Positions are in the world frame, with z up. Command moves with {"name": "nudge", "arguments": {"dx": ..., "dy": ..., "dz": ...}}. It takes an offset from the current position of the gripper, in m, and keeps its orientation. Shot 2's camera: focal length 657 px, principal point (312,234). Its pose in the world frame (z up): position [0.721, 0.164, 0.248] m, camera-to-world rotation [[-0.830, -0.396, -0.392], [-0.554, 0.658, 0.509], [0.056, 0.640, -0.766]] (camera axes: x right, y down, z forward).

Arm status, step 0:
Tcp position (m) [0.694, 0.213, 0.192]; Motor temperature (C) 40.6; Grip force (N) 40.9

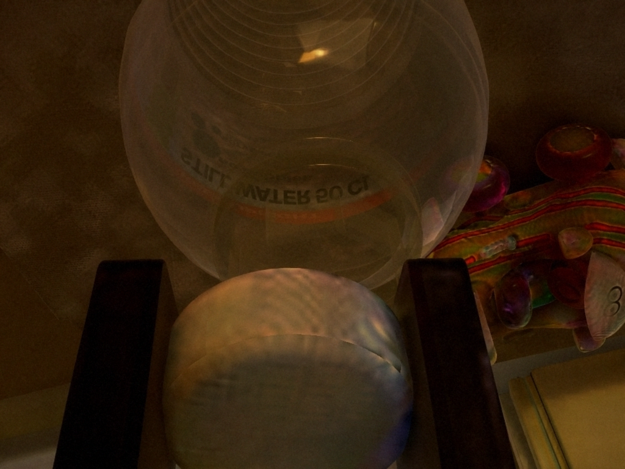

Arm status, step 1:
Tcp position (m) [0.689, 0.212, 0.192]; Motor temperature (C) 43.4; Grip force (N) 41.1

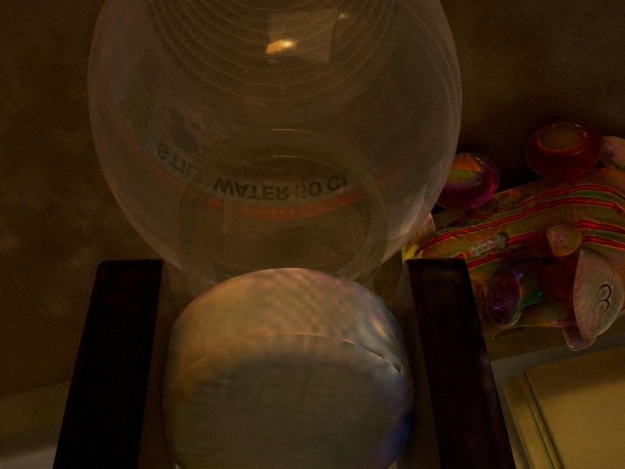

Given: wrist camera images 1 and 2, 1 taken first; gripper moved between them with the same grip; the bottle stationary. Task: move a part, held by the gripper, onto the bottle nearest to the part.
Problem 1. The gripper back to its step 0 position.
{"name": "nudge", "arguments": {"dx": 0.005, "dy": 0.001, "dz": 0.000}}

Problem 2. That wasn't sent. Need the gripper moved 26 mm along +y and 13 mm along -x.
{"name": "nudge", "arguments": {"dx": -0.013, "dy": 0.026, "dz": 0.000}}

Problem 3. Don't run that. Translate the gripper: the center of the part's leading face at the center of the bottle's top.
{"name": "nudge", "arguments": {"dx": 0.003, "dy": -0.004, "dz": -0.007}}
